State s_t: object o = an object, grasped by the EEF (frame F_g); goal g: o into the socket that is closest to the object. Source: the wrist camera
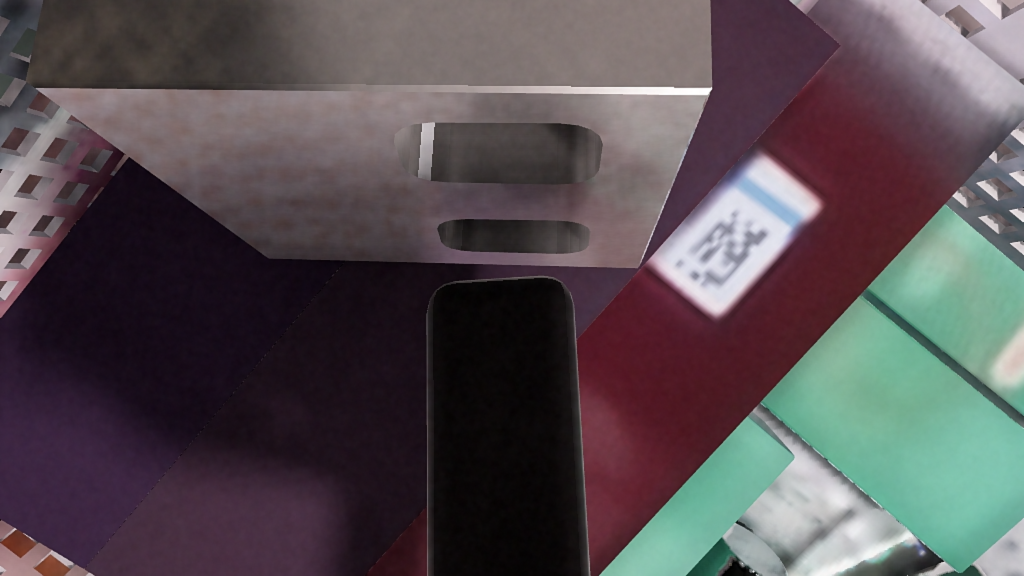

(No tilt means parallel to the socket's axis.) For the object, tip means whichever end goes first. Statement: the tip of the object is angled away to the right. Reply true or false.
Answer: false
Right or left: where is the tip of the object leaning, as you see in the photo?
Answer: left
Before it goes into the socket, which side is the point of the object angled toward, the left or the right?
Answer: It's angled toward the left.
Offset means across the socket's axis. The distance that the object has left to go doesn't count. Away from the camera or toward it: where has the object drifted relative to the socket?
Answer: Away from it
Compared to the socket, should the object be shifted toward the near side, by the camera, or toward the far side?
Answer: Toward the near side, 4 mm.
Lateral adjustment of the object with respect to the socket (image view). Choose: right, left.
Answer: Right
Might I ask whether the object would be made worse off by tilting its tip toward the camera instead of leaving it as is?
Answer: No
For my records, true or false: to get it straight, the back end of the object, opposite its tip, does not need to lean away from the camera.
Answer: False
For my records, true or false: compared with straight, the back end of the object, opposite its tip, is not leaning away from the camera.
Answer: True
